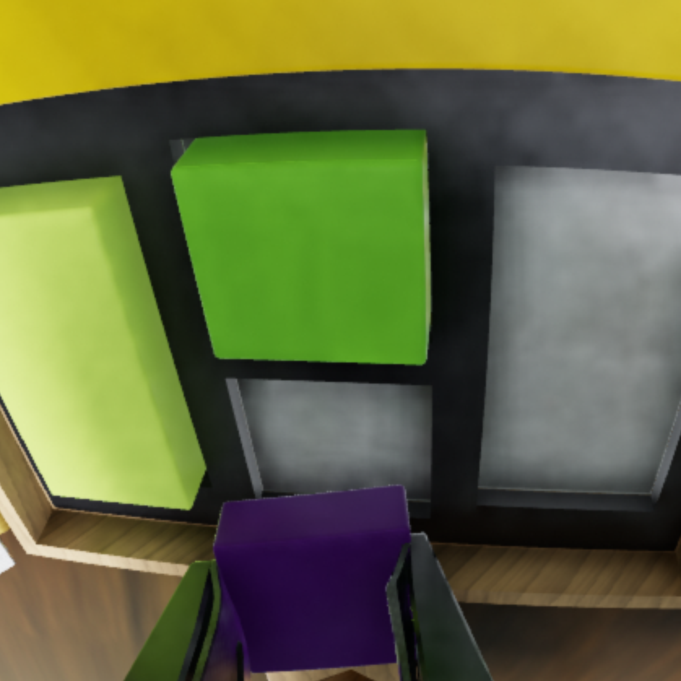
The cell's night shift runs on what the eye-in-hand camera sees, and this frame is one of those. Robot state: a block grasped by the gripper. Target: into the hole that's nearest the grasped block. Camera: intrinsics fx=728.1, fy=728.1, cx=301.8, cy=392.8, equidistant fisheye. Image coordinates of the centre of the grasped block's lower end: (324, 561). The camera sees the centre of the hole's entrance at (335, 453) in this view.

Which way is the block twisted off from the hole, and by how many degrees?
Counterclockwise, 4°
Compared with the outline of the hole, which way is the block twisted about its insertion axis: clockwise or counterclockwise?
It's twisted counterclockwise.
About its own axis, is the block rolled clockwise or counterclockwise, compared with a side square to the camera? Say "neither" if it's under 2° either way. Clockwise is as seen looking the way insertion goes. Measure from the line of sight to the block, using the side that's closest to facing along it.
Counterclockwise
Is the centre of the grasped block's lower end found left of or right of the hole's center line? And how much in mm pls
Right, 2 mm
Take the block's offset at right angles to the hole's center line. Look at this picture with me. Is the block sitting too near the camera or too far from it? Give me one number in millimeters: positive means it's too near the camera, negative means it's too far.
-13 mm
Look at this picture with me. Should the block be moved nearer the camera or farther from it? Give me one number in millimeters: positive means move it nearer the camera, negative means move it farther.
+13 mm
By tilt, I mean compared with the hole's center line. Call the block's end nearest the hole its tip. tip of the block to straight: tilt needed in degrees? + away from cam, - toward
-16°
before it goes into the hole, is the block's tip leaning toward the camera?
no
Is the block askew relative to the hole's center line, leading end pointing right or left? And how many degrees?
Left, 6°
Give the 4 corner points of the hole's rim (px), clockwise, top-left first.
(224, 377), (432, 385), (431, 518), (257, 507)
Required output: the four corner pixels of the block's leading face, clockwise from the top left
(221, 500), (404, 481), (415, 613), (256, 626)
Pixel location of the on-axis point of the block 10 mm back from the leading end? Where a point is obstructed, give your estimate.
(322, 605)
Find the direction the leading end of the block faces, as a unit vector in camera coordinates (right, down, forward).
[0.05, -0.47, 0.88]
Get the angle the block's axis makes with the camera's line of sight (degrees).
41°
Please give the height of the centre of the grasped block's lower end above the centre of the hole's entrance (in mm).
11 mm
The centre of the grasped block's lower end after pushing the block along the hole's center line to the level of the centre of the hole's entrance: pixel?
(335, 505)
